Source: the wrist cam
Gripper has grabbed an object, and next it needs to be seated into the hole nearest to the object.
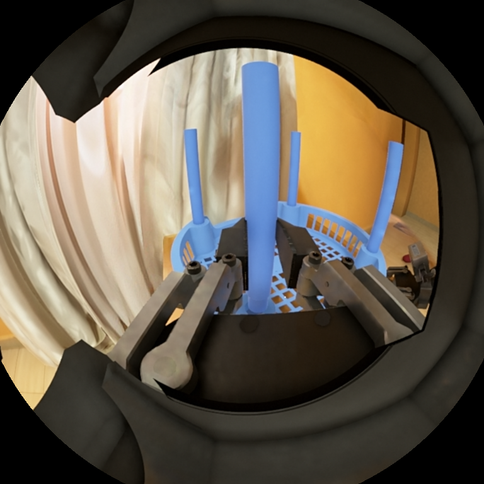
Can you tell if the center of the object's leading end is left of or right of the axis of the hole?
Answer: right
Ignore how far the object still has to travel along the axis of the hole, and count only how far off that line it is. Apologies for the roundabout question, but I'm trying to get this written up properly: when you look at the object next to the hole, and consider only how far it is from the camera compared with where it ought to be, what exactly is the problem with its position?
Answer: It's too far from the camera
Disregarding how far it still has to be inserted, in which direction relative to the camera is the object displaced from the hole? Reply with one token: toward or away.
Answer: away
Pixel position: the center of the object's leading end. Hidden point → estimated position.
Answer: (257, 306)
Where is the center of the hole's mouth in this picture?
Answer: (254, 307)
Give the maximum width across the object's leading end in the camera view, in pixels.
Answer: 19
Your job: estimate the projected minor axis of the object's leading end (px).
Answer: 14
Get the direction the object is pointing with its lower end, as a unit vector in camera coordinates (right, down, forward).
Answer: [0.03, 0.86, 0.51]
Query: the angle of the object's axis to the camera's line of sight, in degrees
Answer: 39
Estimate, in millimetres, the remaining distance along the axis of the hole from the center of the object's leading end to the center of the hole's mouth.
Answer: 0 mm
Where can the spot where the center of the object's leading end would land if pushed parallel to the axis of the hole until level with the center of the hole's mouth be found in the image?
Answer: (257, 306)
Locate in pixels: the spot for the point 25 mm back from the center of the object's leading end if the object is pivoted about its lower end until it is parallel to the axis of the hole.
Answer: (259, 287)
